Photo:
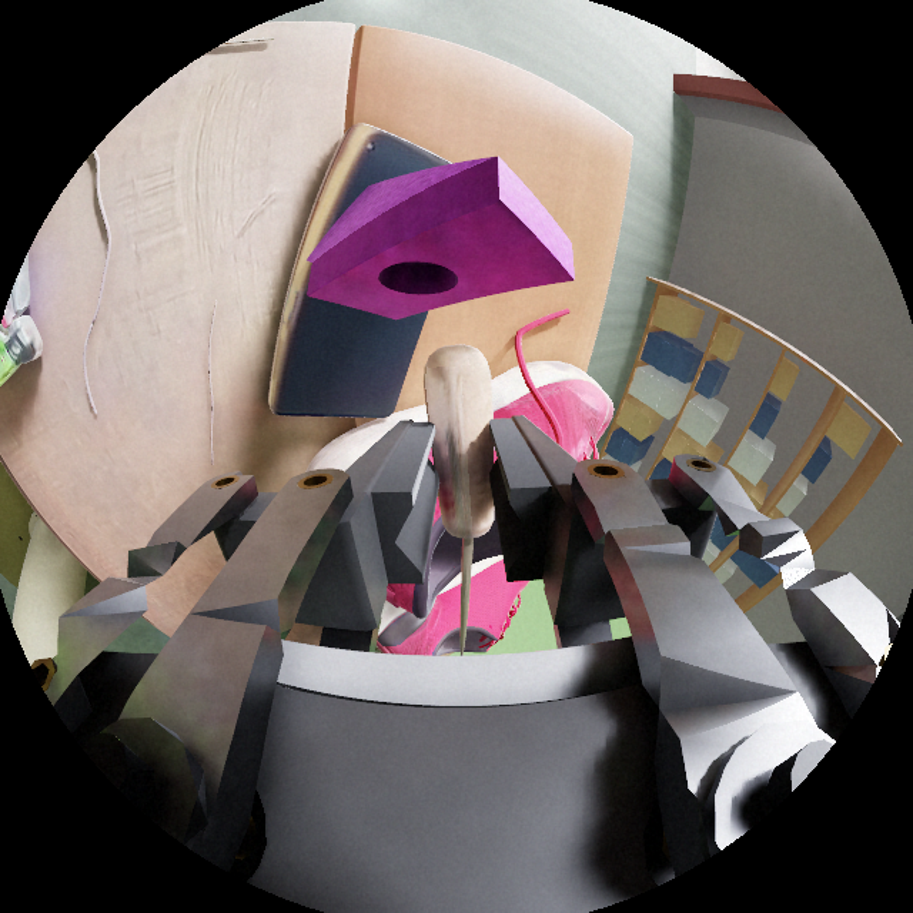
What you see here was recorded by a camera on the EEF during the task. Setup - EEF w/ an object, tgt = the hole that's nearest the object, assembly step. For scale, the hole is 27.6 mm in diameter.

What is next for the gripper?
Tilt the object's back end 7.7° left and 14.7° towards the camera, pivoting on its leading end. Move the object 13 mm left and 3 mm away from the camera. Then slide it straight in.
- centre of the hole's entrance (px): (418, 279)
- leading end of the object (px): (454, 345)
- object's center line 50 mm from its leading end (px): (465, 485)
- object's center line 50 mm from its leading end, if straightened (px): (449, 498)
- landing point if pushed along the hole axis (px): (457, 277)
